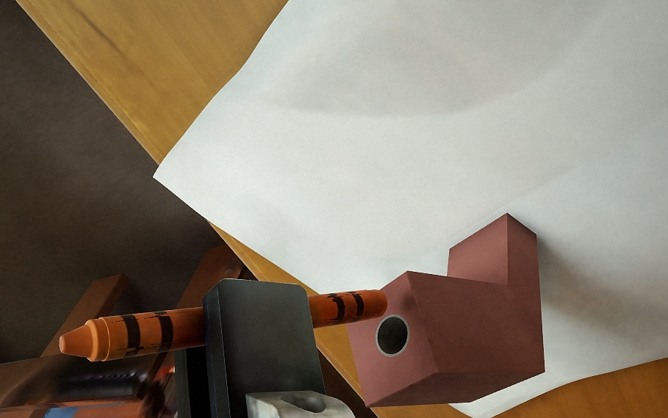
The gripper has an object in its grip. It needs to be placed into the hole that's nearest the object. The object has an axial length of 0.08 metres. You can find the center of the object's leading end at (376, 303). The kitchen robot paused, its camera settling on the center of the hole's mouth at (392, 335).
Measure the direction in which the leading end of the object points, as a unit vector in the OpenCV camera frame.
[0.78, 0.01, 0.62]
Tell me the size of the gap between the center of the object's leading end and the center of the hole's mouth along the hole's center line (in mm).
10.8
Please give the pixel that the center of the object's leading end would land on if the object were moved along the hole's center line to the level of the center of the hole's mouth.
(405, 306)
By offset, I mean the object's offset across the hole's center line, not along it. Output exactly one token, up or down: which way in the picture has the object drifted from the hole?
up
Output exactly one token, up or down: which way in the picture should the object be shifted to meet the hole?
down
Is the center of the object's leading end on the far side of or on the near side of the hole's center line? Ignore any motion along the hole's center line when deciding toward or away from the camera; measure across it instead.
Near side
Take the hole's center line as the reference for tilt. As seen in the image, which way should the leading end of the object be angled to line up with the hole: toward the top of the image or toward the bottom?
bottom
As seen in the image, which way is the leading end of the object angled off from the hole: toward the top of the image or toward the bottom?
top
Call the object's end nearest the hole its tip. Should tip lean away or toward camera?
toward
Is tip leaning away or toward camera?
away
